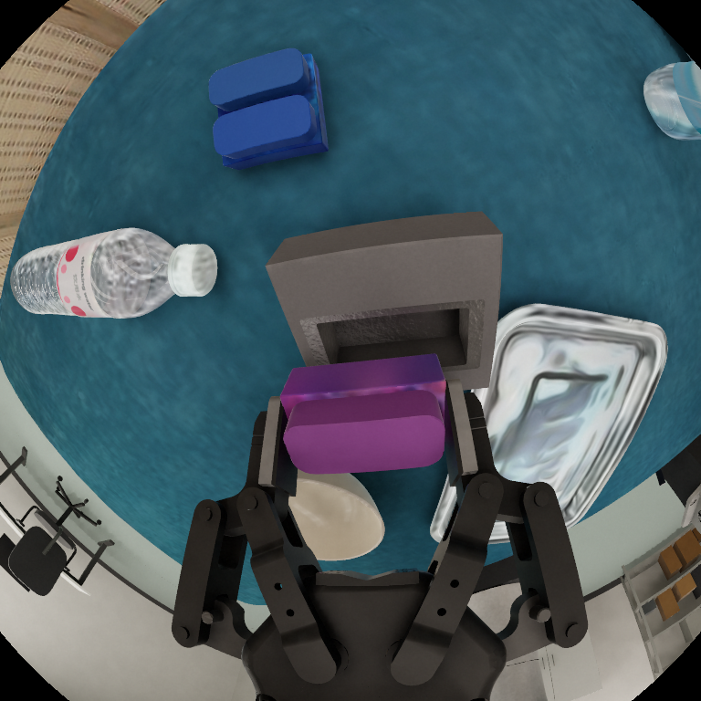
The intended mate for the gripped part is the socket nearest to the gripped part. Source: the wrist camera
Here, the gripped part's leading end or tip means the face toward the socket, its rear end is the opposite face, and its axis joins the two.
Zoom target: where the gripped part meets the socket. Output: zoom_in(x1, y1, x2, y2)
zoom_in(230, 230, 590, 590)
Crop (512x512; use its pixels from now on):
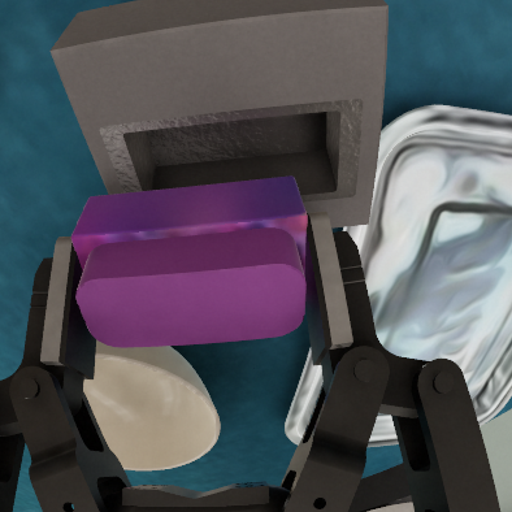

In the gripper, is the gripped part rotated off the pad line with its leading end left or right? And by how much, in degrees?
0.7 degrees left

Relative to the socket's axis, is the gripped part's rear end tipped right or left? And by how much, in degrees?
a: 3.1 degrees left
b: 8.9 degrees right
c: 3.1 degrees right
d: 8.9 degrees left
c

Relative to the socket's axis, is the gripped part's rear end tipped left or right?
Right

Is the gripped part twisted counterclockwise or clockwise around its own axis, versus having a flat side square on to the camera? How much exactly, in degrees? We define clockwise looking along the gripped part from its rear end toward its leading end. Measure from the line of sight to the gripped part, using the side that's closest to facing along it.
7.3 degrees counterclockwise

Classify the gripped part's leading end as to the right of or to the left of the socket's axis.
Left

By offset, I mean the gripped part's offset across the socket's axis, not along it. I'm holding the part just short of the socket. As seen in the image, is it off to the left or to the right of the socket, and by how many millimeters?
To the left, 11.8 mm

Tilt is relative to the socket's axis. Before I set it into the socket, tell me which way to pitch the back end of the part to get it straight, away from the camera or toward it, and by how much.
Away from the camera by 14.4°

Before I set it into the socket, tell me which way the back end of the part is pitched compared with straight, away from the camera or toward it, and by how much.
Toward the camera by 14.4°

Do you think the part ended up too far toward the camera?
No

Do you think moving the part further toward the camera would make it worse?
No

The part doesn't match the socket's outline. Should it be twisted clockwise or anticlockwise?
anticlockwise

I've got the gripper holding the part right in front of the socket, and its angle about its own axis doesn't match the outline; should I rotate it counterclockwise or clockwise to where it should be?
Rotate it 2.7° counterclockwise.
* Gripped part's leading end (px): [195, 228]
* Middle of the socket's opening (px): [236, 164]
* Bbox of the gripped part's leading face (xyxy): [88, 173, 294, 272]
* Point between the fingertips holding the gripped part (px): [193, 246]
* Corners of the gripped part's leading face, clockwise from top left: [88, 195], [294, 173], [294, 256], [110, 272]
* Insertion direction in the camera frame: [0.10, -0.67, 0.74]
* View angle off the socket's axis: 41.2 degrees

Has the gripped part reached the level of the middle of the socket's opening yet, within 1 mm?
No
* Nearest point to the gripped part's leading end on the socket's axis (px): [236, 195]
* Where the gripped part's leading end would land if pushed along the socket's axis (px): [197, 197]
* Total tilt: 14.7 degrees
